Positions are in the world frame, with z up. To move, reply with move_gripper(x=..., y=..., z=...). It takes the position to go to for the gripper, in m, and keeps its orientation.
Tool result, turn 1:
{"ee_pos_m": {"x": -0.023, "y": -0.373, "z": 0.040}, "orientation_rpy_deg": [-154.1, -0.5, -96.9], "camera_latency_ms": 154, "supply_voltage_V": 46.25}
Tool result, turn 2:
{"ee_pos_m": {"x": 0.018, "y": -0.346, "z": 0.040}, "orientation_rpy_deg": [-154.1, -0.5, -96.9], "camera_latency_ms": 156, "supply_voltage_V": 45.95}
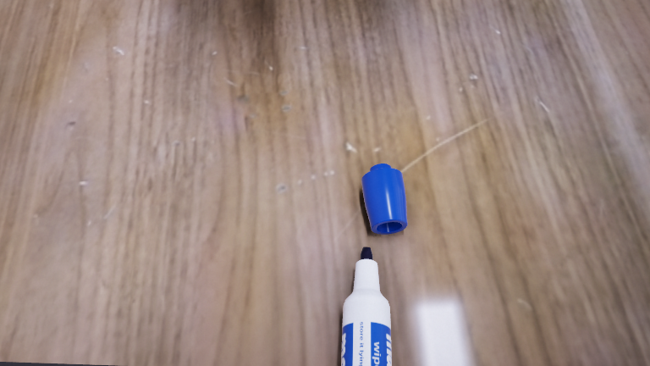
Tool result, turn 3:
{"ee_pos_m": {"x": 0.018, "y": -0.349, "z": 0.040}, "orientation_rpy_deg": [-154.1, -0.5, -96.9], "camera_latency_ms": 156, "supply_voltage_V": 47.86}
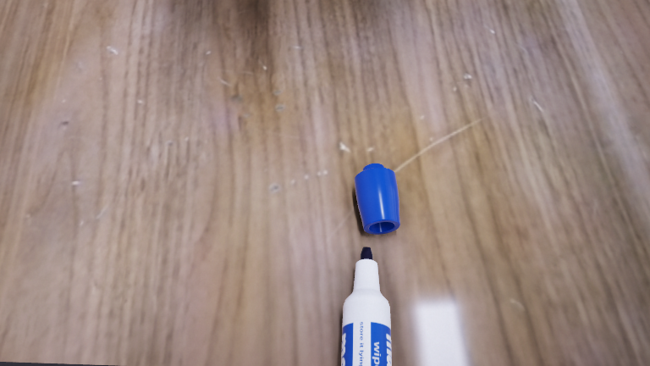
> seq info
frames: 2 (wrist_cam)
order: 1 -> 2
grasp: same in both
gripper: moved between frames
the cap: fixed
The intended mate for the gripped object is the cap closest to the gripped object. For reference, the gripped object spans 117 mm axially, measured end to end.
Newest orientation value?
[-154.1, -0.5, -96.9]

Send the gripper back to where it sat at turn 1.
move_gripper(x=-0.023, y=-0.373, z=0.040)
